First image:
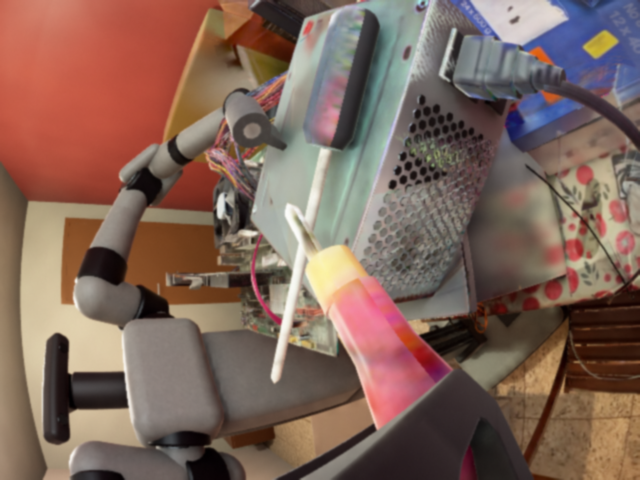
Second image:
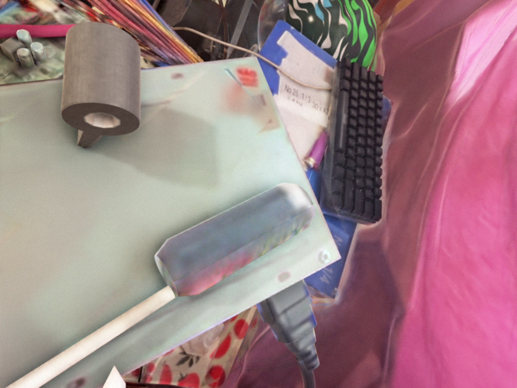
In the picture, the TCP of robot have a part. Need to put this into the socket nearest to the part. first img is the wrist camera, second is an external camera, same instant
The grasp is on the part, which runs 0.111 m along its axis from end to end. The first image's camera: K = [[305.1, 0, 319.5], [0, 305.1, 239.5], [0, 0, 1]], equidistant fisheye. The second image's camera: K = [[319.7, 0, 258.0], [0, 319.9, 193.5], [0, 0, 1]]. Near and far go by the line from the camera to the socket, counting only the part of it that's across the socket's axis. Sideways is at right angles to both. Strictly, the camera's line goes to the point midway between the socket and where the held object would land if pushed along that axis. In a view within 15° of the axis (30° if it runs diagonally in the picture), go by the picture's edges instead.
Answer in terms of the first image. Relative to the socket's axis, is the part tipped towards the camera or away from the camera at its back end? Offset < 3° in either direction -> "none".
none
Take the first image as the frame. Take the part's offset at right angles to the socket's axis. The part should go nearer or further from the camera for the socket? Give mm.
Further, 6.4 mm.
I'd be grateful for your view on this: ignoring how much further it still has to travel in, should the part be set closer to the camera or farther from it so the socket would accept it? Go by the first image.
farther
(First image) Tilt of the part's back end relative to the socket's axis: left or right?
right
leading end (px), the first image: (287, 203)
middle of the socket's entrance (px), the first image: (252, 130)
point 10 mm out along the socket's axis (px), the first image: (256, 139)
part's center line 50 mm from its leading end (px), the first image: (352, 320)
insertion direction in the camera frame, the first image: [-0.38, -0.71, 0.59]
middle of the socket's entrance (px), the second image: (102, 120)
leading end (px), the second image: (114, 365)
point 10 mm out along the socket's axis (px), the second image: (101, 150)
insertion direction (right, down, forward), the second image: [-0.09, -0.97, 0.24]
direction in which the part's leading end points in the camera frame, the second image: [-0.08, -0.98, 0.20]
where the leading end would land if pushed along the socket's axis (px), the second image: (119, 116)
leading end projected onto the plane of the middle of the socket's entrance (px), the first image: (247, 121)
